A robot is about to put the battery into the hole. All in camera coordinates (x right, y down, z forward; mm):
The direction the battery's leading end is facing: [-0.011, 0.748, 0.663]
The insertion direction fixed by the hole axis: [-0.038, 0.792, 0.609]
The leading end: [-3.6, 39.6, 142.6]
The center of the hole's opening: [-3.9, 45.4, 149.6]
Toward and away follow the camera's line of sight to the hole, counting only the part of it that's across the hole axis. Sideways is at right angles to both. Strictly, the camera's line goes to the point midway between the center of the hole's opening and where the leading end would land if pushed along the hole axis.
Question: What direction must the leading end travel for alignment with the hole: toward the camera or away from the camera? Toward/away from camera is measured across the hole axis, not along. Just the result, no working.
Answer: away
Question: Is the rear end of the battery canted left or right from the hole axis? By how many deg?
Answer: left, 2°
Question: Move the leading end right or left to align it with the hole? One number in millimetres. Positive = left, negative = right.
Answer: 0
